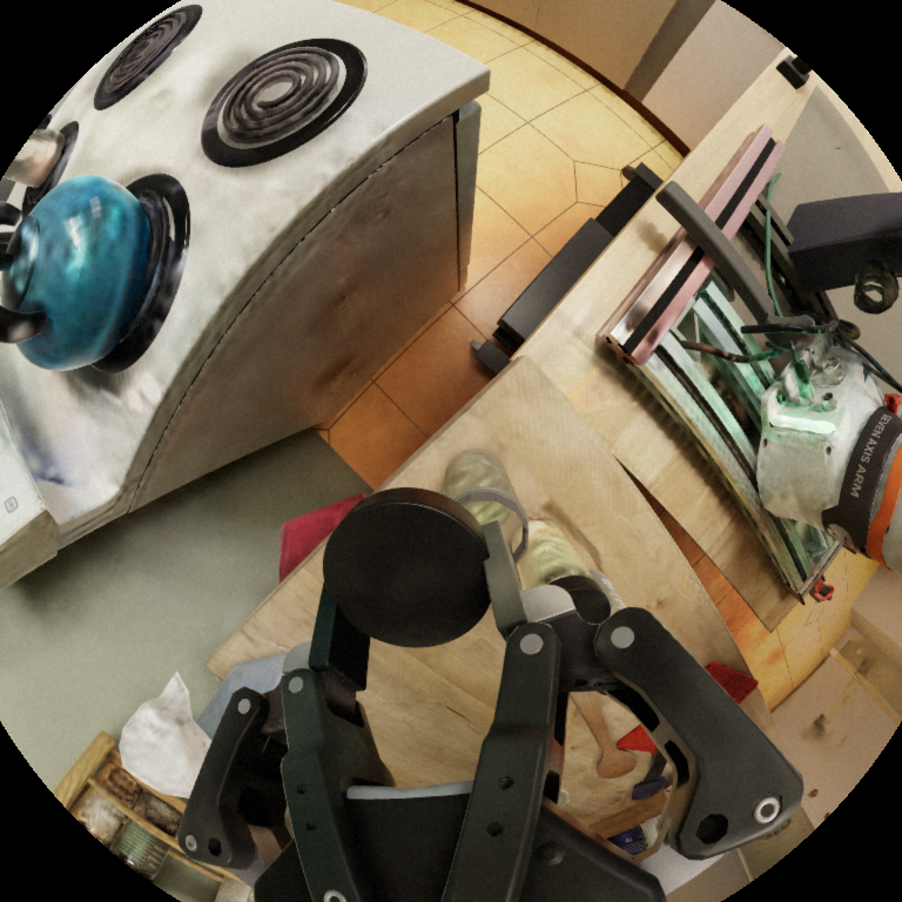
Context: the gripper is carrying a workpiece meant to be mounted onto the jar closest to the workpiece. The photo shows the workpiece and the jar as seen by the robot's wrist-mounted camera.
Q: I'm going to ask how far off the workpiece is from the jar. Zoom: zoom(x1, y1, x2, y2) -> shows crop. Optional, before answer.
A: zoom(280, 320, 590, 630)
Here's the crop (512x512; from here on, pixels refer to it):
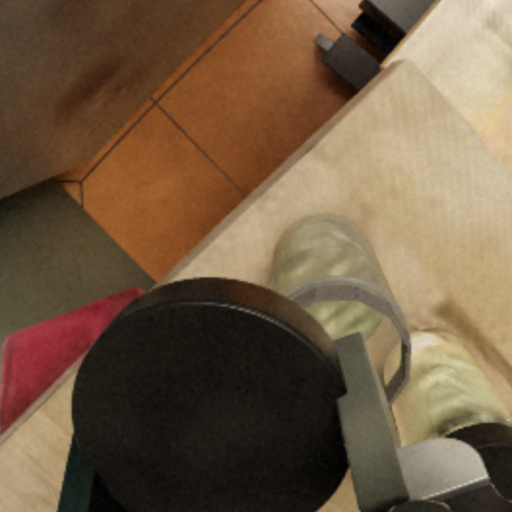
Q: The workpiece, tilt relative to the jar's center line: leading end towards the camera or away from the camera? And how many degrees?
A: away, 1°
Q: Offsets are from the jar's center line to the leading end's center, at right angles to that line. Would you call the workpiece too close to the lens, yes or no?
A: Yes
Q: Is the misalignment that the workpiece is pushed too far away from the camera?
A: No
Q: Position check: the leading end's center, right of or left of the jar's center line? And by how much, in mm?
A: left, 26.9 mm
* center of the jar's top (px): (337, 365)
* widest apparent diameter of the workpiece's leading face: 262 px
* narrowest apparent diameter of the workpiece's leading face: 224 px
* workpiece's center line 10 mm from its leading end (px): (210, 429)
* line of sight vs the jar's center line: 27°
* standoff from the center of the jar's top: 56.5 mm
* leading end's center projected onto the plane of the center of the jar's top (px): (244, 298)
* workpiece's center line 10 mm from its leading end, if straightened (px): (211, 431)
